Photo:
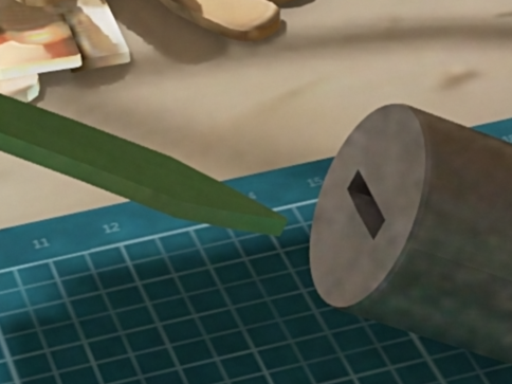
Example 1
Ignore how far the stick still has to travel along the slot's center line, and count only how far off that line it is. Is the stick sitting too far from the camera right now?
Yes

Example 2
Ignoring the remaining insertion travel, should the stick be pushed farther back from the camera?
No.

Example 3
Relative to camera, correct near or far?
Near

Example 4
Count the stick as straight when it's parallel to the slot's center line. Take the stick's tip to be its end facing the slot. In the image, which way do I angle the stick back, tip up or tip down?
Tip up

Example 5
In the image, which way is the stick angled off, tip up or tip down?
Tip down

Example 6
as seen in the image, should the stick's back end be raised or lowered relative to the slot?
it should be lowered.

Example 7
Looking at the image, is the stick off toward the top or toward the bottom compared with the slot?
It's off toward the bottom of the image.

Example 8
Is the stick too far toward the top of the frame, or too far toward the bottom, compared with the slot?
Too far toward the bottom
